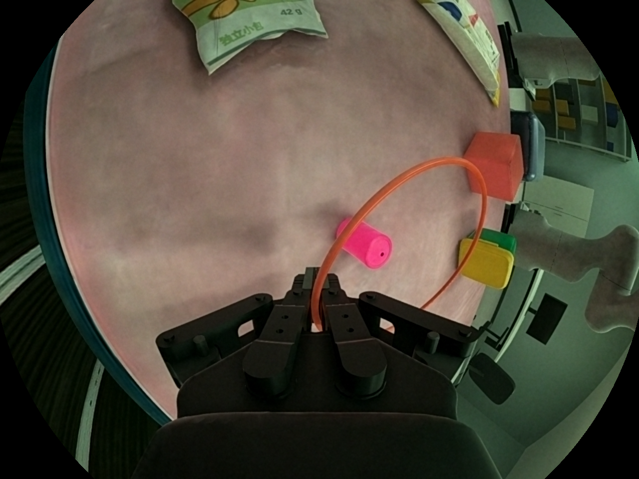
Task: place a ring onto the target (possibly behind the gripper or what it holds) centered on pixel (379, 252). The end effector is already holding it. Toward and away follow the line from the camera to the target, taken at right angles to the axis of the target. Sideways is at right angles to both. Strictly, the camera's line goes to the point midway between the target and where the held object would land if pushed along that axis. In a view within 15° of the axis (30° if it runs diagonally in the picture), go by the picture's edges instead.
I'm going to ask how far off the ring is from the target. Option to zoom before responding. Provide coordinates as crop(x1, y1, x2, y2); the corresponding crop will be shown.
crop(270, 110, 570, 410)
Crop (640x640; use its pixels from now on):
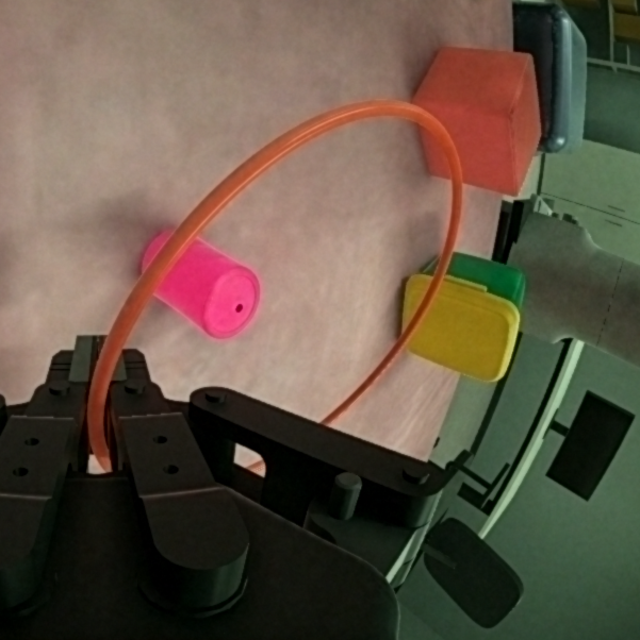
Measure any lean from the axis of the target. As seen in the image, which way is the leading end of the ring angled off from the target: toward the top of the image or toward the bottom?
top
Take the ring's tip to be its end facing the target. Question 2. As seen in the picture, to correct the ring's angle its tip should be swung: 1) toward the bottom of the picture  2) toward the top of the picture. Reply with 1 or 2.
1
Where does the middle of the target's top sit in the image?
(233, 304)
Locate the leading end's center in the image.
(311, 334)
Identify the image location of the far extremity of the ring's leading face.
(377, 369)
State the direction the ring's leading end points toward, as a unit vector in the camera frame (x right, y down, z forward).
[-0.39, -0.55, 0.74]
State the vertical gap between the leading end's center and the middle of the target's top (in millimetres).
35.9 mm
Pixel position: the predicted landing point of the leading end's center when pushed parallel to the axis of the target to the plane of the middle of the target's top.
(235, 293)
